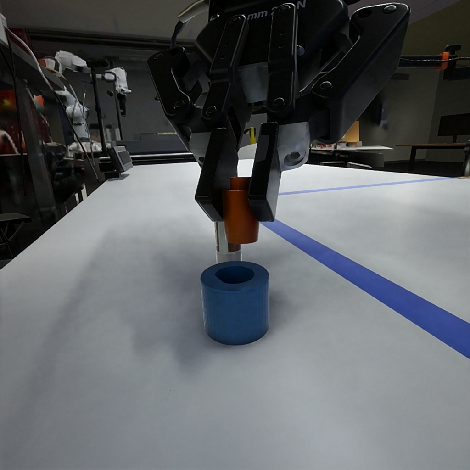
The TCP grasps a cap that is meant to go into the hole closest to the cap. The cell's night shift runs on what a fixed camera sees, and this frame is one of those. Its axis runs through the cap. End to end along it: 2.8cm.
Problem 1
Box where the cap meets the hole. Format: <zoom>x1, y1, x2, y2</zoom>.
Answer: <zoom>150, 130, 300, 280</zoom>
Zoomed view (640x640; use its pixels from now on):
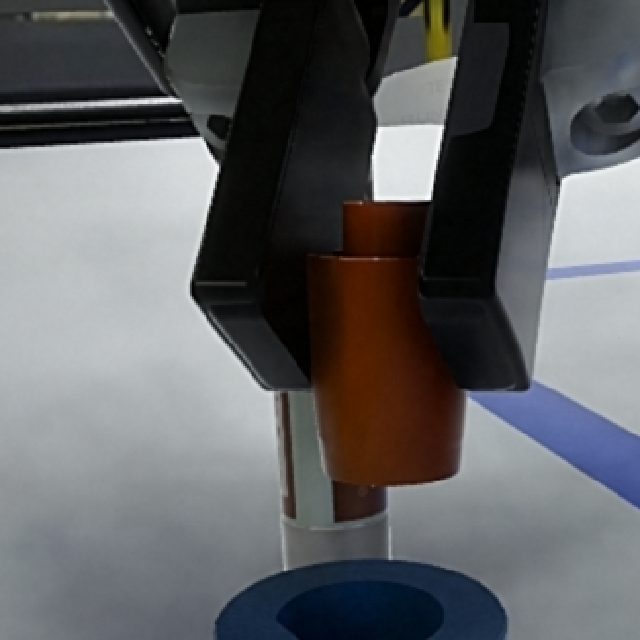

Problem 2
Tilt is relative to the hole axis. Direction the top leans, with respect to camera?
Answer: Away from the camera.

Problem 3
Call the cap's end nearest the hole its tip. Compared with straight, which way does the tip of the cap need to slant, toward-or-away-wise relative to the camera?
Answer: Away from the camera

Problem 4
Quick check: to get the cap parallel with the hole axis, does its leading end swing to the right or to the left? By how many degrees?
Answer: 1° right

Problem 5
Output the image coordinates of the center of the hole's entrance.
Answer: [360, 615]

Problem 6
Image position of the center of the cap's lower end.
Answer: [391, 469]

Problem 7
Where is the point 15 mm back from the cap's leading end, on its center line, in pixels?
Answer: [389, 330]

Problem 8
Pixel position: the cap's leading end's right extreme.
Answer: [462, 467]

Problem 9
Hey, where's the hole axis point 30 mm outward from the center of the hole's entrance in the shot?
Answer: [348, 354]

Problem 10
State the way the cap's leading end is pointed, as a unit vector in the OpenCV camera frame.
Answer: [0.03, 0.97, 0.23]

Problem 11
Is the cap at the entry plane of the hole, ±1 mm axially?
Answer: no

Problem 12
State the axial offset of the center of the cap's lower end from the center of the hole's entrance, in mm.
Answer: 17.2

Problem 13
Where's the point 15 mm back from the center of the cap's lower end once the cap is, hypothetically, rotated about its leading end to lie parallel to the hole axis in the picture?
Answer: [387, 332]

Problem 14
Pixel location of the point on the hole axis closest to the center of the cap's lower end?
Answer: [353, 470]

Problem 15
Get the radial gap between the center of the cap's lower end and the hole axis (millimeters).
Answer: 4.1
